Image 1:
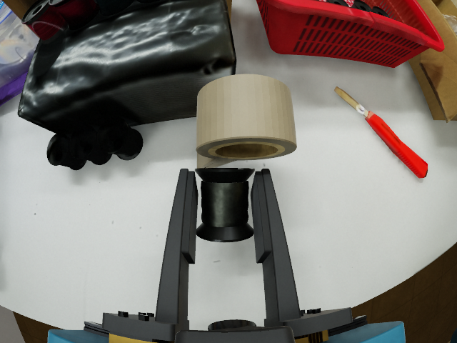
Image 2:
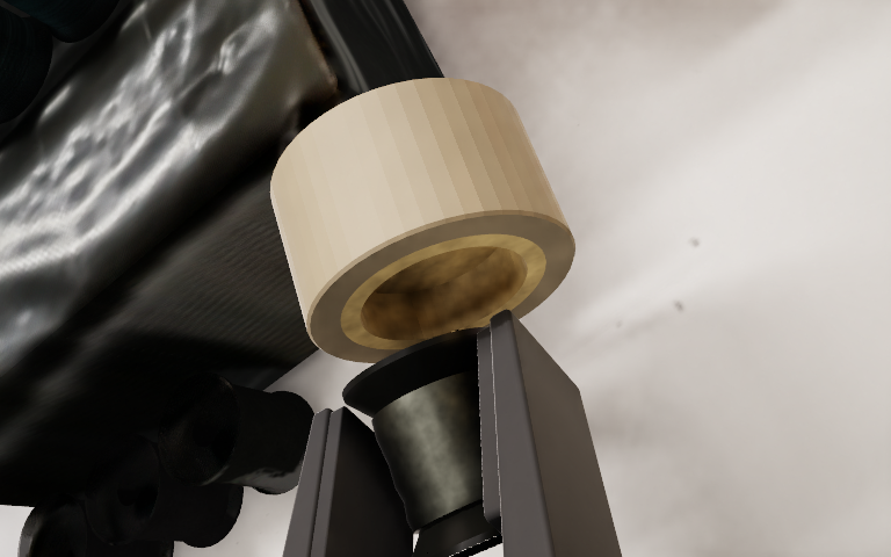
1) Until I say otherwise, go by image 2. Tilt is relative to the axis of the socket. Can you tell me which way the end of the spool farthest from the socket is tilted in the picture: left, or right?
Right
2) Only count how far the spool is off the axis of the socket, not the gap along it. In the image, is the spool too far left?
Yes
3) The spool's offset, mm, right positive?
-8.2 mm
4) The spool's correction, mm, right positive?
8.2 mm
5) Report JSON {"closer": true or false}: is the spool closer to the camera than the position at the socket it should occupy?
{"closer": false}
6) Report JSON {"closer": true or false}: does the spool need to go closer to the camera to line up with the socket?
{"closer": true}
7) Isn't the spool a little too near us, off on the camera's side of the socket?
No
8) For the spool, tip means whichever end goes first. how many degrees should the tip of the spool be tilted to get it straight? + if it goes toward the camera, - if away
-9°
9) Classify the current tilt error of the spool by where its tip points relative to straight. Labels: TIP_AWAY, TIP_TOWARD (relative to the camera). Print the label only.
TIP_TOWARD
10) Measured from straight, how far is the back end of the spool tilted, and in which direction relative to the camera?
9°, away from the camera
